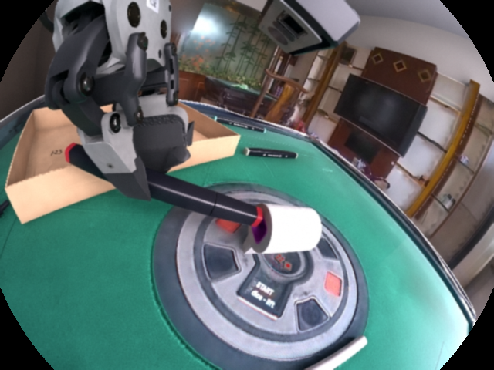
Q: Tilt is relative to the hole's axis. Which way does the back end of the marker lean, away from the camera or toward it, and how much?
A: Away from the camera, 2 degrees.
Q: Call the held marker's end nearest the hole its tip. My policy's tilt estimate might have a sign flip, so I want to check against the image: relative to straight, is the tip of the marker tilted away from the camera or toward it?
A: The tip is tilted toward the camera.
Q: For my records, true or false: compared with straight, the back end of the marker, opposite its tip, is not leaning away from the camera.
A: False
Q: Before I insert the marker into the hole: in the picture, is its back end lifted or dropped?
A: Lifted
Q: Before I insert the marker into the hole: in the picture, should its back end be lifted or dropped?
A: Dropped
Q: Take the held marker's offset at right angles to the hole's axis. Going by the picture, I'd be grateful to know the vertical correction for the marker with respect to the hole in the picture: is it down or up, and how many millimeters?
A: Down, 8.0 mm
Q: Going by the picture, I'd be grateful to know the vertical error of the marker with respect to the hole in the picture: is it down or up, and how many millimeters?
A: Up, 8.0 mm
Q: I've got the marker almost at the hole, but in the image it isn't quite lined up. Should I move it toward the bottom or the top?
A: bottom
